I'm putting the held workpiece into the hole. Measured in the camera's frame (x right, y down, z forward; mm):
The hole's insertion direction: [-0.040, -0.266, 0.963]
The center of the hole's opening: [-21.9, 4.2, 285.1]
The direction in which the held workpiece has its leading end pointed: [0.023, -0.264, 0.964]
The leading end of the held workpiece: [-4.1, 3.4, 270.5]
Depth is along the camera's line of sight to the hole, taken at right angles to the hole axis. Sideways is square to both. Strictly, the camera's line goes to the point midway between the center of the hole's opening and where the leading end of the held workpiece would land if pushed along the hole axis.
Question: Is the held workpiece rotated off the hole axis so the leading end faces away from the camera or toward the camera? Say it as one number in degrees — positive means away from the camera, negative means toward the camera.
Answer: 0

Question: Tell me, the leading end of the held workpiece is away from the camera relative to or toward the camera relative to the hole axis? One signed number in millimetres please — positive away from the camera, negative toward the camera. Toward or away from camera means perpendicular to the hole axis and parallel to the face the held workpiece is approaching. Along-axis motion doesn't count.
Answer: -5.1

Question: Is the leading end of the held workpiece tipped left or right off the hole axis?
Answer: right

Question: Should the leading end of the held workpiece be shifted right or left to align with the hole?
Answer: left
